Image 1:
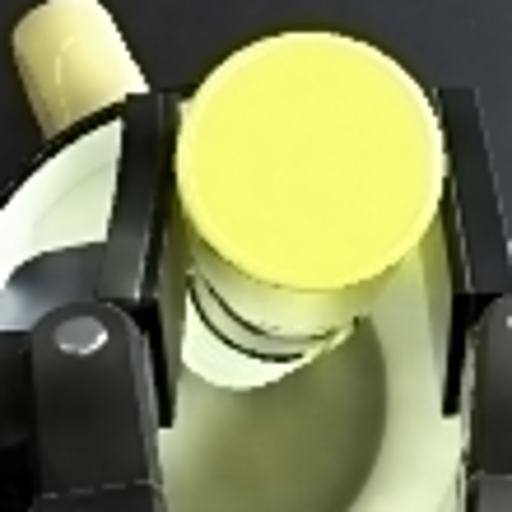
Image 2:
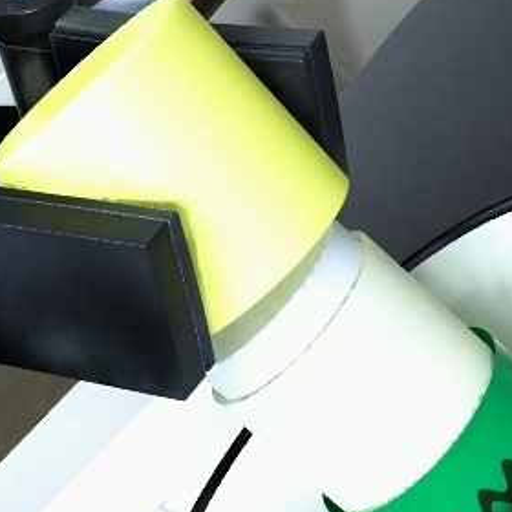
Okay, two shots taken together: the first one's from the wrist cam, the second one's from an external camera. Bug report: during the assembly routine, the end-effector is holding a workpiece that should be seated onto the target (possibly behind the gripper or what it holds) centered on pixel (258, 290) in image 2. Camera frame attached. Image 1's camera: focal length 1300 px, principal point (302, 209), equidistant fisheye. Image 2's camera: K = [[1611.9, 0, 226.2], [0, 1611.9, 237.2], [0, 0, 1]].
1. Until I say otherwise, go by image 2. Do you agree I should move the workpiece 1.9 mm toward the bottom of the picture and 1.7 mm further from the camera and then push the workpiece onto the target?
Not yet. Swing the workpiece's back end 6 deg toward the bottom of the picture, pivoting on its leading end. Then make that move, and slide it straight on.
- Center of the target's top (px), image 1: (300, 240)
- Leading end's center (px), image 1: (301, 217)
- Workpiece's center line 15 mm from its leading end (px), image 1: (305, 189)
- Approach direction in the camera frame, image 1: [-0.13, 0.18, 0.97]
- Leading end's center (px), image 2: (251, 262)
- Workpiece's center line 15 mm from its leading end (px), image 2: (166, 170)
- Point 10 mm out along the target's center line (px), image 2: (197, 236)
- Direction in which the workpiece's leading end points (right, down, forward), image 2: [0.66, 0.72, 0.22]
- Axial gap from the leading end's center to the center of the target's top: 3.3 mm
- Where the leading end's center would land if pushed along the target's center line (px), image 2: (272, 280)
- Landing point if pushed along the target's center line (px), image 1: (298, 221)
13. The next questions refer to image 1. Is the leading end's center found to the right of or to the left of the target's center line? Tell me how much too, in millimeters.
0.4 mm left
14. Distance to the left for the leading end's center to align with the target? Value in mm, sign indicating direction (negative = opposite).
-0.4
